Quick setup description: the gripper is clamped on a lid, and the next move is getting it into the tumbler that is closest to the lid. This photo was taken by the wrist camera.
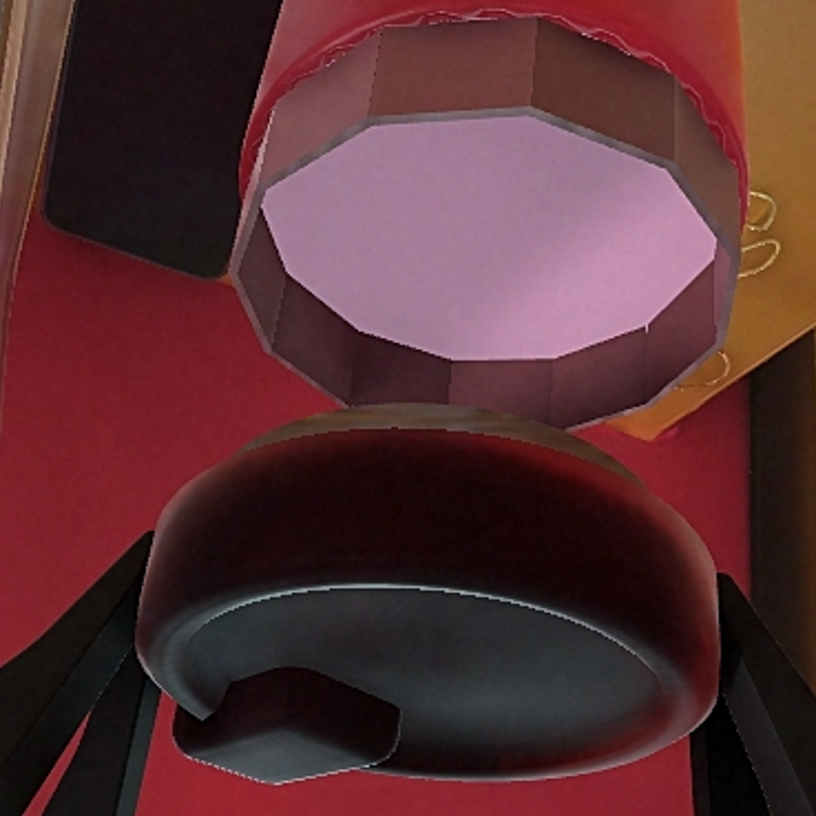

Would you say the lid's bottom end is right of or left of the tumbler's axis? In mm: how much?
left, 3.6 mm

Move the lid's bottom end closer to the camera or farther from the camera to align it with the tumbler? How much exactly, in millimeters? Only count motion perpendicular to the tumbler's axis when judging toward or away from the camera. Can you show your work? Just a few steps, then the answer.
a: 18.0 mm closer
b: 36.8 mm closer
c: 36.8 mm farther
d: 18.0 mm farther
Leading end at (432, 540), tumbler at (477, 307)
Gap along the axis ≈ 32.1 mm
Pushed straight in, it lands at (449, 372)
Its miss has a component of 67.0 px farther from the camera
Scale that way ≈ 3.73 px/mm
Offset = 67.0 / 3.73 = 18.0 mm
Final answer: a

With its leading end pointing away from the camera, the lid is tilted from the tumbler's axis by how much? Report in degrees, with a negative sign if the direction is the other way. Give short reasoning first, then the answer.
If it were straight, the lid would be seen about 64° from end-on
It's seen about 61° from end-on
Its rear end leans 64 - 61 = 3° closer to the camera, so its leading end points farther from the camera
Final answer: 3

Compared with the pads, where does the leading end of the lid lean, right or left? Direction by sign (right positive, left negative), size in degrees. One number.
0

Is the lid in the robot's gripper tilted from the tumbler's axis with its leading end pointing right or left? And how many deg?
0°
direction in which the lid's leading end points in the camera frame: [0.11, -0.88, 0.47]
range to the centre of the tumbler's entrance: 16.5 cm
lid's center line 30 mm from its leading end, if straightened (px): (413, 724)
